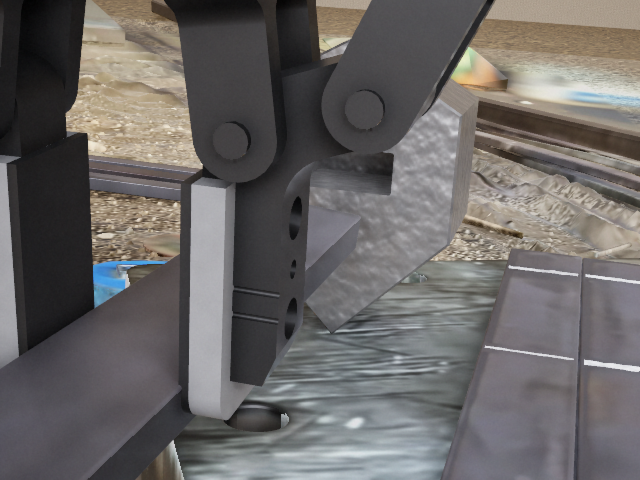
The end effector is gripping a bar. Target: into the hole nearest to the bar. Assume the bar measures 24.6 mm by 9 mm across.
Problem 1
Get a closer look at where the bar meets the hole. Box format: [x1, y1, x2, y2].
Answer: [250, 100, 450, 300]
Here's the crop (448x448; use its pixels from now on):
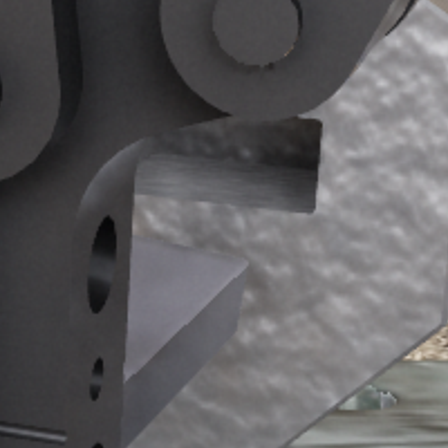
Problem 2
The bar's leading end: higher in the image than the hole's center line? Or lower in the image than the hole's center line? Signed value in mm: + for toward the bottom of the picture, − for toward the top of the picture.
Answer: 9.9
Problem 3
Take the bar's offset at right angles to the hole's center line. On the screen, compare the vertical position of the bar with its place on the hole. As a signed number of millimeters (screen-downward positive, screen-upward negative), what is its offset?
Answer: +9.9 mm
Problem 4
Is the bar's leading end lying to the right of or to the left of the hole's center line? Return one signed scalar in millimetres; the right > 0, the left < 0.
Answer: -2.8
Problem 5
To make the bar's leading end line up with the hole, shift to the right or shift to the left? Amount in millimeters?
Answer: 2.8 mm right
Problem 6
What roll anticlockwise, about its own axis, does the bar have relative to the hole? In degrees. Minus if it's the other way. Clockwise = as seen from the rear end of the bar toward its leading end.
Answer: -5
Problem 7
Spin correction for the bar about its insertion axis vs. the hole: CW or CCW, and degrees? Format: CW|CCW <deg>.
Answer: CCW 5
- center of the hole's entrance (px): (208, 155)
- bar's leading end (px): (140, 273)
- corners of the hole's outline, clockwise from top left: (103, 96), (323, 119), (314, 214), (98, 189)
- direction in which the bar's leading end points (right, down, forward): [0.26, -0.23, 0.94]
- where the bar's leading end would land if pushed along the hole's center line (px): (185, 234)
